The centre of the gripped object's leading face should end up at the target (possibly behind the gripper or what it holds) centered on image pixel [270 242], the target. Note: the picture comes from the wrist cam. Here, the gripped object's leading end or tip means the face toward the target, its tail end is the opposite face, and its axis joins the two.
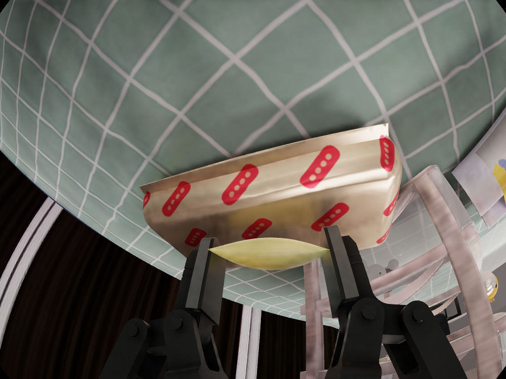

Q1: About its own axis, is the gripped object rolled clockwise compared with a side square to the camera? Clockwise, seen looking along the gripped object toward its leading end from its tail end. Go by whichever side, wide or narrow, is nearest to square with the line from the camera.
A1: No
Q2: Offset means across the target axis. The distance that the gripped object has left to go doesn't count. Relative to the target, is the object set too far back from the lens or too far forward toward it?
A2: Too far forward toward the lens, 19.1 mm.
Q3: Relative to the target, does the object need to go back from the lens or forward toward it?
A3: Back from the lens, 19.1 mm.
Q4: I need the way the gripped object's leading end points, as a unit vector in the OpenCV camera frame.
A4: [0.04, -0.93, 0.37]
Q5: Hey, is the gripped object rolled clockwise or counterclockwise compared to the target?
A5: Clockwise
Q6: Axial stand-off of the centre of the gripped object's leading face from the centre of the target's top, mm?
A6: 10.0 mm
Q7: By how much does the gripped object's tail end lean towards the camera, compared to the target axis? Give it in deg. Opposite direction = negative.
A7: -25
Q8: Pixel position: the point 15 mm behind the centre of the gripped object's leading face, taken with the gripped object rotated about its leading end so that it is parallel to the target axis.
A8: (270, 267)
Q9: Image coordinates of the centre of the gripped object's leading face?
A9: (271, 238)
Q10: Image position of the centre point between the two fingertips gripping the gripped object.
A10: (270, 251)
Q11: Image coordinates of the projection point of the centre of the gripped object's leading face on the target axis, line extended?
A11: (269, 257)
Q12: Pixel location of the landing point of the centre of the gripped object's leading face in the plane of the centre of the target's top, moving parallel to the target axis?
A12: (271, 221)
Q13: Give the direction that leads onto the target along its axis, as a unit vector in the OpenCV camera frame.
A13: [0.07, -0.69, 0.72]
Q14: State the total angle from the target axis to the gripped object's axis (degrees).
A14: 25°
